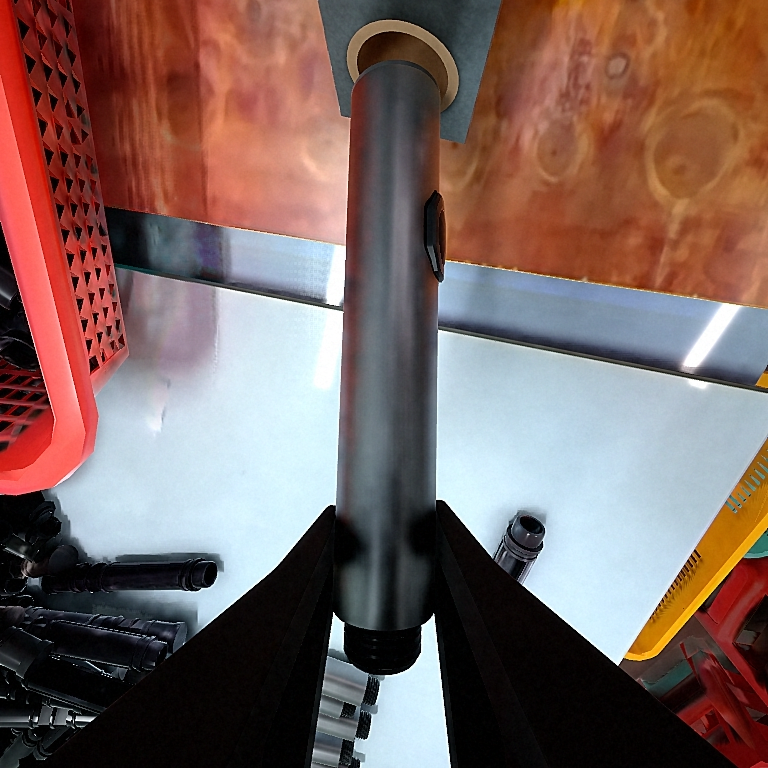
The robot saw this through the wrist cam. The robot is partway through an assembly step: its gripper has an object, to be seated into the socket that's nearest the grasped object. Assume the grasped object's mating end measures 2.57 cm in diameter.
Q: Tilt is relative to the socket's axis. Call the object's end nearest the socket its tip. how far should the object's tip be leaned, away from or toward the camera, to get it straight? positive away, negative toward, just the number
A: -7°

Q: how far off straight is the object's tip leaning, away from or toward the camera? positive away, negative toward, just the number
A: +7°

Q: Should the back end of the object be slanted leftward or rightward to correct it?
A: It should be slanted leftward.

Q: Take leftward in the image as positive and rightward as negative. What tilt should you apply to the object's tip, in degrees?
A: -12°
